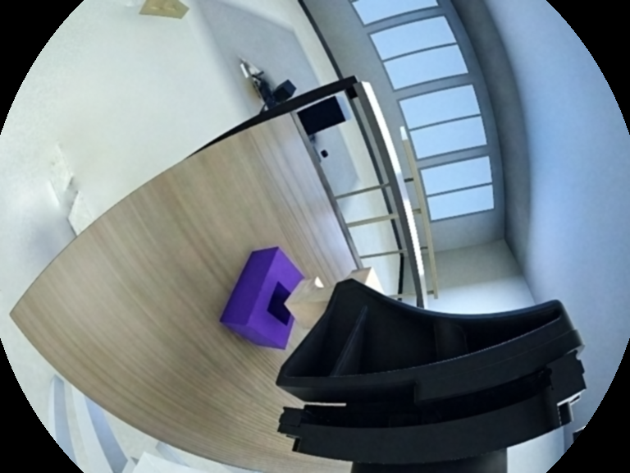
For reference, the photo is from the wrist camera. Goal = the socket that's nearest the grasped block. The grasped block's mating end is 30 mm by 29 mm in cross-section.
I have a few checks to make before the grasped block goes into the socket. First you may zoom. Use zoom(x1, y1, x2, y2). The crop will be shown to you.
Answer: zoom(220, 240, 360, 380)
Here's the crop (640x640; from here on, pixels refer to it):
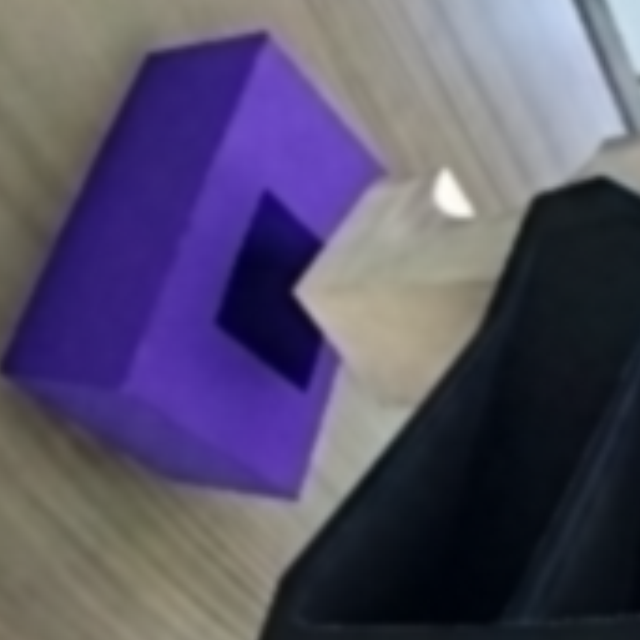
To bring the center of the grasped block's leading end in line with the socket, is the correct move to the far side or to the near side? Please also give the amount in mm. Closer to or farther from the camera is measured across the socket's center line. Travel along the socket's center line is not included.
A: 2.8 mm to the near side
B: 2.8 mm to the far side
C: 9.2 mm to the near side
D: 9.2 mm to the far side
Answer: D
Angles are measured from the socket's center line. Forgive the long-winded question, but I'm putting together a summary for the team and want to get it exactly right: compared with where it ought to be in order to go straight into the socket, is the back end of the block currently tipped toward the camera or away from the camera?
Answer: Toward
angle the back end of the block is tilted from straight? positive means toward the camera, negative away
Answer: +8.4°
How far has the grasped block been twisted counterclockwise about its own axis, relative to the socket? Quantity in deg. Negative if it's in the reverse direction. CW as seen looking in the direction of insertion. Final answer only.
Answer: -17.0
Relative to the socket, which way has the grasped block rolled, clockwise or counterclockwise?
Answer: Clockwise
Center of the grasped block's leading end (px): [375, 294]
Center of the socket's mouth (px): [285, 292]
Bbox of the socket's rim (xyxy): [212, 184, 346, 394]
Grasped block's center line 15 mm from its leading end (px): [443, 291]
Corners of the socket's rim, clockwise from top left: [264, 184], [346, 265], [306, 394], [212, 322]
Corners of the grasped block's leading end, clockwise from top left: [373, 177], [449, 295], [378, 411], [288, 291]
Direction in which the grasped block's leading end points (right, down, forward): [-0.78, 0.21, 0.59]
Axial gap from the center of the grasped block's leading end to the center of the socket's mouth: 27.3 mm
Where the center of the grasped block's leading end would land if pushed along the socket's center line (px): [254, 294]
